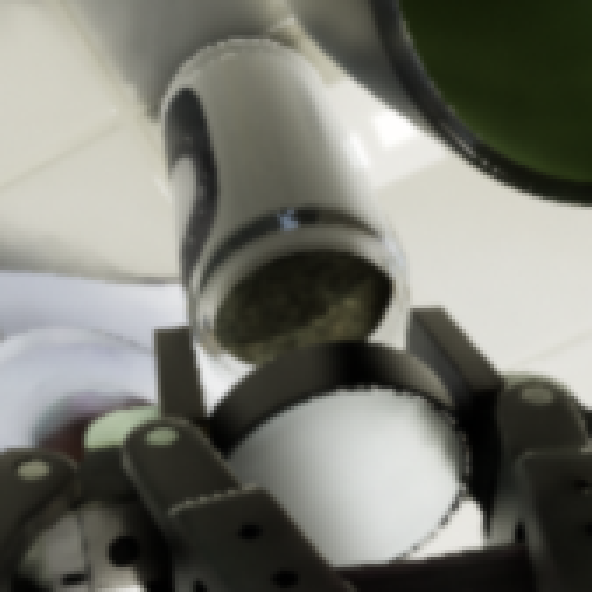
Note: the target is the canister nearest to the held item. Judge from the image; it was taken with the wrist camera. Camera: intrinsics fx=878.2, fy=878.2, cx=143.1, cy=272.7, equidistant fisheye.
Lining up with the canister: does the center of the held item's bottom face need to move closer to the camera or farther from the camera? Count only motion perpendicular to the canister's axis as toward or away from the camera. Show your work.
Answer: Leading end at (326,449), canister at (302,308)
Gap along the axis ≈ 28.4 mm
Pushed straight on, it lands at (298,336)
Its miss has a component of 26.0 px farther from the camera
Scale that way ≈ 3.83 px/mm
Offset = 26.0 / 3.83 = 6.8 mm
Answer: closer
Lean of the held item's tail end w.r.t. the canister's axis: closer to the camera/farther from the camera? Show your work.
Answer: Leading end at (326,449)
10 mm back along its center line: (339,488)
If it were straight, that would be at (338,495)
The difference has a component of 5.5 px closer to the camera
At about 3.54 px/mm, that's 5.5 / 3.54 = 1.6 mm
Its tail end leans asin(1.6 / 10) = 9° that way, so its leading end points farther from the camera
Answer: closer
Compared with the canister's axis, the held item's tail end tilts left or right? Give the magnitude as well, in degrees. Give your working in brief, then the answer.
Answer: Leading end at (326,449)
10 mm back along its center line: (339,488)
If it were straight, that would be at (338,495)
The difference has a component of 2.7 px right
At about 6.17 px/mm, that's 2.7 / 6.17 = 0.4 mm
Its tail end leans asin(0.4 / 10) = 2° that way, so its leading end points left
Answer: 2° right
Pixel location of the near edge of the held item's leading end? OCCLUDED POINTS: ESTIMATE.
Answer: (298,346)
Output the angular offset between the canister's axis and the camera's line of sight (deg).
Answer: 42
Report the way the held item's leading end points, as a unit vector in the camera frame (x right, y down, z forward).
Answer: [-0.04, -0.48, 0.87]
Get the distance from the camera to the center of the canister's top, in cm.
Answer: 16.5 cm
